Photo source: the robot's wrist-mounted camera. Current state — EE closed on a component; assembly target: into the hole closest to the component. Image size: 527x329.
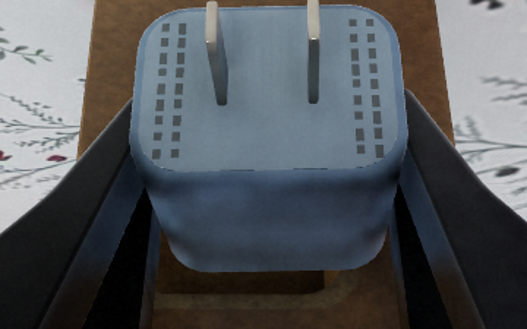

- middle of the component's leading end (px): (276, 196)
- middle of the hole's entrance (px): (237, 217)
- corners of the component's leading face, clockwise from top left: (176, 128), (376, 124), (387, 271), (166, 275)
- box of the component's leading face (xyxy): [166, 124, 387, 275]
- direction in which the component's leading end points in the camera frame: [0.02, 0.49, 0.87]
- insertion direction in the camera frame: [-0.07, 0.49, 0.87]
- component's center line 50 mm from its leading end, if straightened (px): (302, 41)
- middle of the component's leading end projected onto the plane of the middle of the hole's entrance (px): (273, 213)
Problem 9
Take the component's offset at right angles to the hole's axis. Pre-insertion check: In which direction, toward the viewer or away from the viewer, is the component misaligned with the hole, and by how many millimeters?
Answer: Away from the viewer, 1.7 mm
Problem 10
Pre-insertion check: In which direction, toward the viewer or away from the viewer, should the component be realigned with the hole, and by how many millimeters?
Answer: Toward the viewer, 1.7 mm
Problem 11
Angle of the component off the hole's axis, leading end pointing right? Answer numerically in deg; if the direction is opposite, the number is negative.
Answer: 6
